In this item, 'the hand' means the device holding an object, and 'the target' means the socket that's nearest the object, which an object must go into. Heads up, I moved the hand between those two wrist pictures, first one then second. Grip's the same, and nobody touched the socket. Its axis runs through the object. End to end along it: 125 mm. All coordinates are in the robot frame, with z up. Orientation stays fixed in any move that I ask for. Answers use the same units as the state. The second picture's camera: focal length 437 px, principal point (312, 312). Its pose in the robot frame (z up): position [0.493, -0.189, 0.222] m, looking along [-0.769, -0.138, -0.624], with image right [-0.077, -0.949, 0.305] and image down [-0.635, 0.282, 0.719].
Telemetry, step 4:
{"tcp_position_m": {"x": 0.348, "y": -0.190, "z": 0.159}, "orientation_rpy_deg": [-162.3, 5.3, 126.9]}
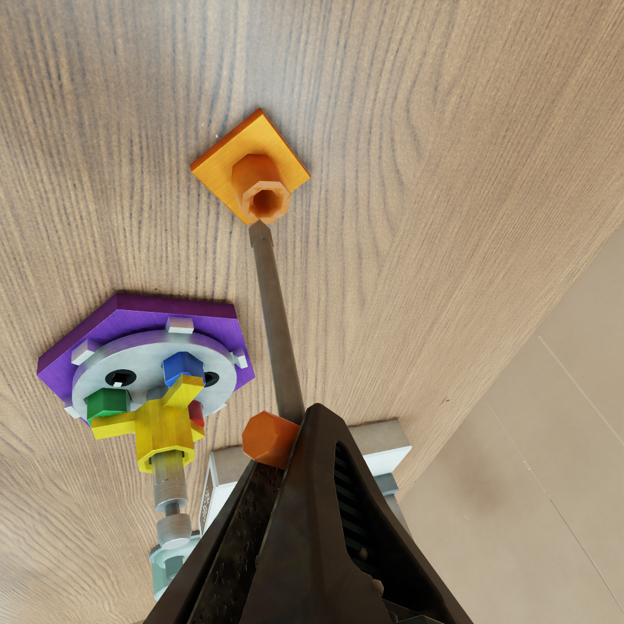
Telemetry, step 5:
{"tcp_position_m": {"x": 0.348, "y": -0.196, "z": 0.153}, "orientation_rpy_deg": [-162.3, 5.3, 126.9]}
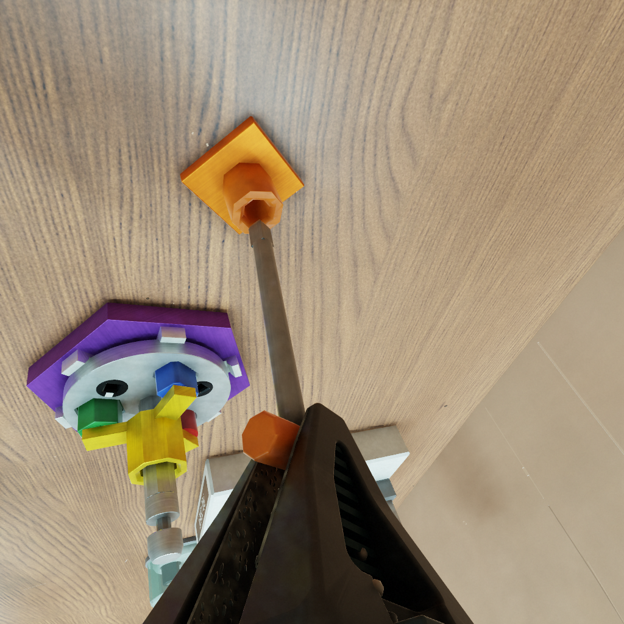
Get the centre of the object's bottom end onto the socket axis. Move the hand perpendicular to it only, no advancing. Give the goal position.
{"x": 0.348, "y": -0.198, "z": 0.153}
